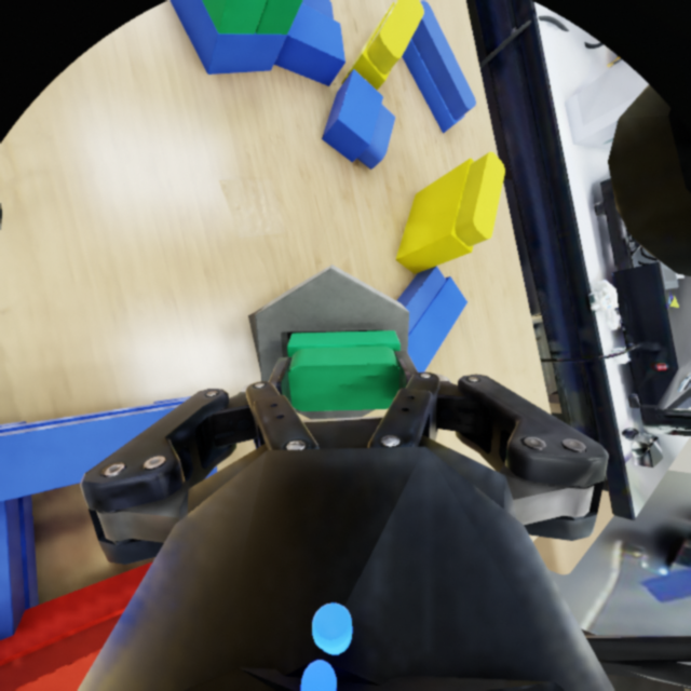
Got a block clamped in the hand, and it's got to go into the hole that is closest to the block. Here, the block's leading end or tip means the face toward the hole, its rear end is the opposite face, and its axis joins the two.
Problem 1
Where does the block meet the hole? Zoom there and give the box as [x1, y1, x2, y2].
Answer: [240, 260, 440, 460]
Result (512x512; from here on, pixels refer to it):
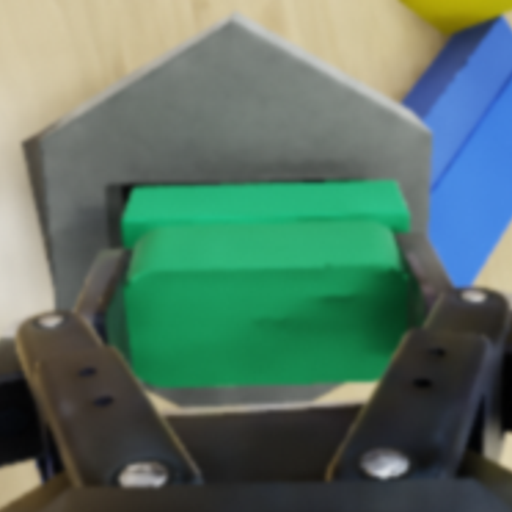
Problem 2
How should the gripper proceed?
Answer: Tilt the block's rear end 7° towards the camera, pivoting on its leading end. Shift the block 6.7 mm left and 3.3 mm away from the camera. Then push it straight in.
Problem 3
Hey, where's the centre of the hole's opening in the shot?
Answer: [238, 245]
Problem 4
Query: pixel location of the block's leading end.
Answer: [265, 243]
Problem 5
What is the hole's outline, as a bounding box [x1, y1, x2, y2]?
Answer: [104, 178, 369, 309]
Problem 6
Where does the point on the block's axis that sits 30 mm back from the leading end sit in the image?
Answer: [267, 304]
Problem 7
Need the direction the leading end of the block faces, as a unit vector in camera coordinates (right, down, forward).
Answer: [-0.02, -0.41, 0.91]
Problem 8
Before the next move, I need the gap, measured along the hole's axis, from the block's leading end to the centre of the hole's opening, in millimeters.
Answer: 6.7 mm
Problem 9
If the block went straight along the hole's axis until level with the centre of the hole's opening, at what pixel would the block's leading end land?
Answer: [265, 234]
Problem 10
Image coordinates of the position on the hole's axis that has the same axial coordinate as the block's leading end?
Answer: [238, 255]
